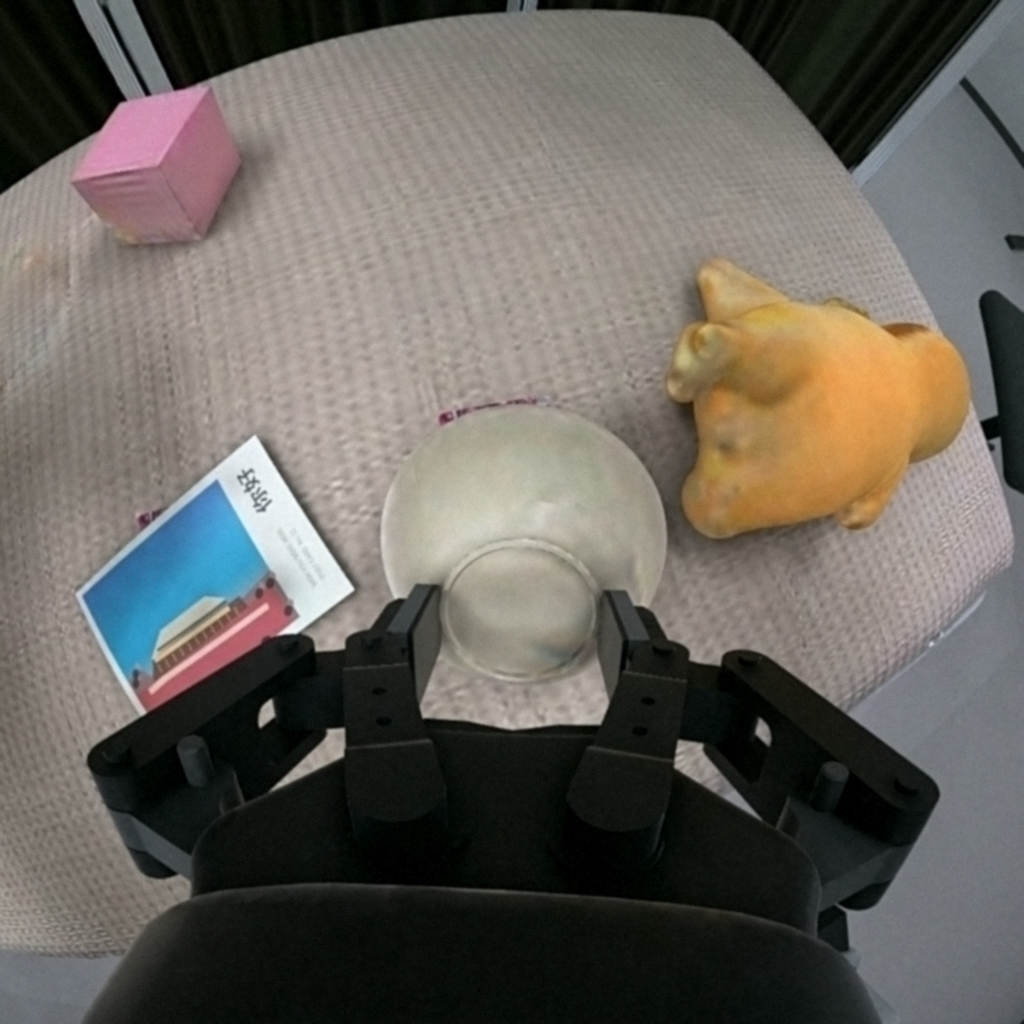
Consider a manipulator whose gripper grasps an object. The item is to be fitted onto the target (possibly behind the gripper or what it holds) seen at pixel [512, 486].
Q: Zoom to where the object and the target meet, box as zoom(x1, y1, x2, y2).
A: zoom(240, 360, 740, 860)
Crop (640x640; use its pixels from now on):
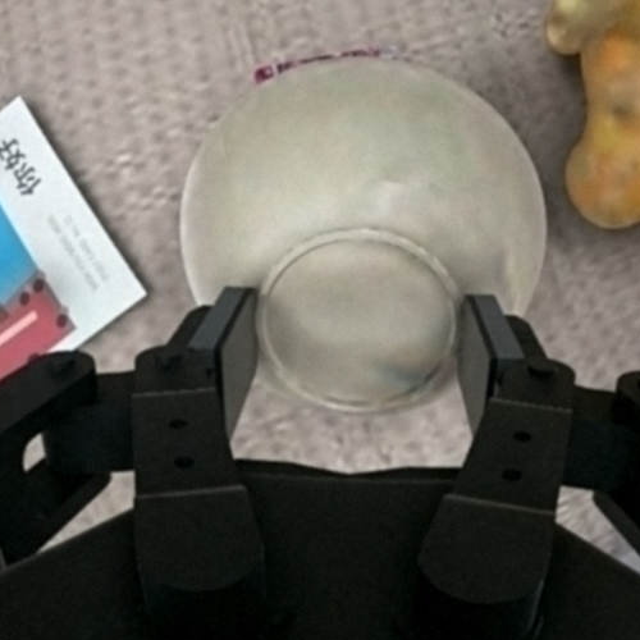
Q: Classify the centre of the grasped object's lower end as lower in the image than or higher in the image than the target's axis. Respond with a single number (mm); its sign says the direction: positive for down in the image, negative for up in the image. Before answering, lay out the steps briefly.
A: Lower end at (362, 239), target at (348, 161)
Gap along the axis ≈ 42.5 mm
Pushed straight on, it lands at (347, 247)
Its miss has a component of 86.0 px down in the image
Scale that way ≈ 2.61 px/mm
Offset = 86.0 / 2.61 = 33.0 mm
Answer: +33.0
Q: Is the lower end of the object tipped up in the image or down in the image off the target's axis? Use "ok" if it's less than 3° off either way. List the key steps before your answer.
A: Lower end at (362, 239)
50 mm back along its center line: (359, 310)
If it were straight, that would be at (391, 223)
The difference has a component of 85.9 px down in the image
At about 4.11 px/mm, that's 85.9 / 4.11 = 20.9 mm
Its top leans asin(20.9 / 50) = 25° that way, so its lower end points up in the image
Answer: up
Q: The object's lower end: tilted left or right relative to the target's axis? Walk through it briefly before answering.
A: Lower end at (362, 239)
50 mm back along its center line: (359, 310)
If it were straight, that would be at (391, 223)
The difference has a component of 28.5 px left
At about 4.07 px/mm, that's 28.5 / 4.07 = 7.0 mm
Its top leans asin(7.0 / 50) = 8° that way, so its lower end points right
Answer: right
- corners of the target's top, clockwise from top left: (251, 67), (396, 42), (447, 257), (297, 290)
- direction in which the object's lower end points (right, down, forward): [0.04, -0.29, 0.96]
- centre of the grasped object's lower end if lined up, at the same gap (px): (364, 136)
